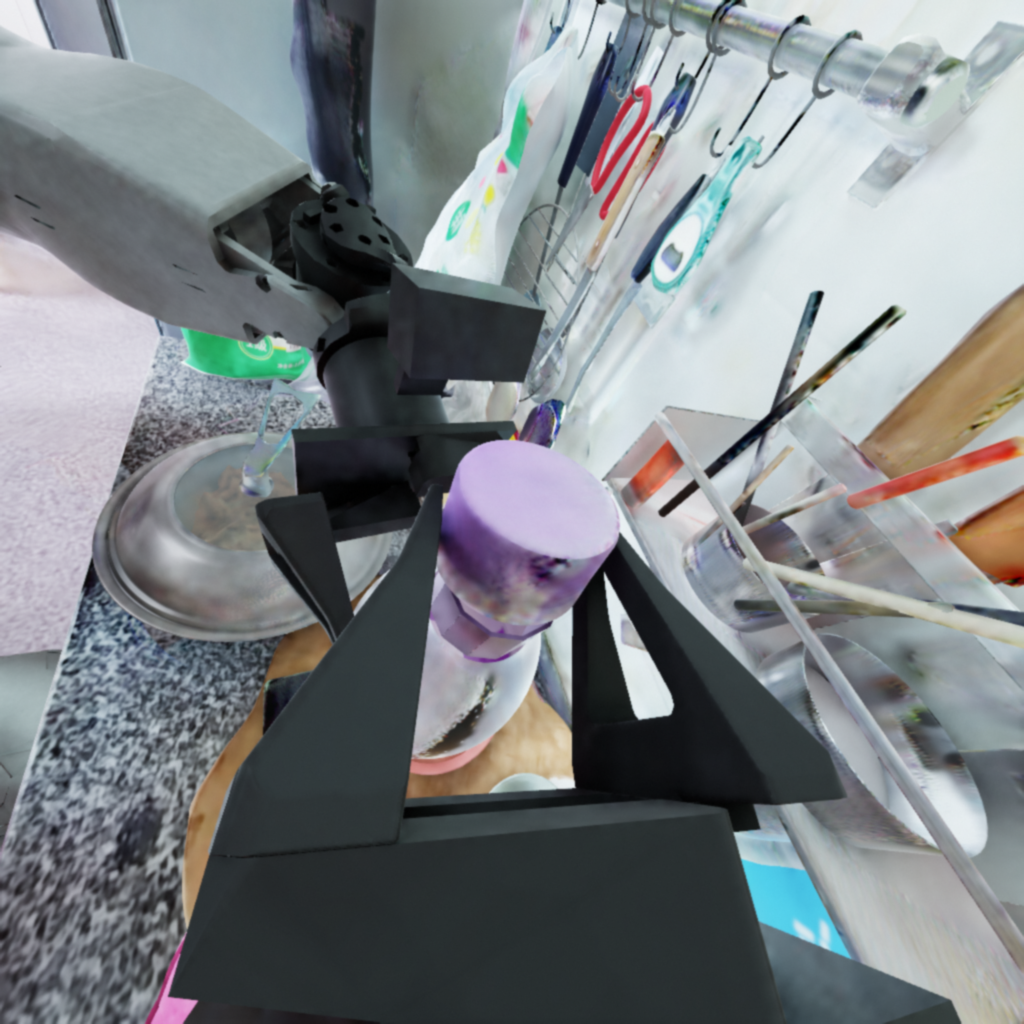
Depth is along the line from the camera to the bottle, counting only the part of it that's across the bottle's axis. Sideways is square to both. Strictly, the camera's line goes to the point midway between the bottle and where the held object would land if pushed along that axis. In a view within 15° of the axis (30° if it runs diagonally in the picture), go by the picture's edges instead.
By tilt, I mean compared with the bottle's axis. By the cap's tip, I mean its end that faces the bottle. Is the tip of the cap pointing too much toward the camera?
Yes

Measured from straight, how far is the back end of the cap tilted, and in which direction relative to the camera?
6°, away from the camera

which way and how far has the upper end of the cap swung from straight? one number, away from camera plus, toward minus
+6°

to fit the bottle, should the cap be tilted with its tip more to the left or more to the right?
left

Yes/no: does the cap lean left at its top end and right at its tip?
yes

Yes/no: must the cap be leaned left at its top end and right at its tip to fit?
no

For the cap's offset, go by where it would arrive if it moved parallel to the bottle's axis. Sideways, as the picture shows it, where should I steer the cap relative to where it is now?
Further right

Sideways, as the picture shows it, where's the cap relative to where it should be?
Too far left

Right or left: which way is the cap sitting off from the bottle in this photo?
left
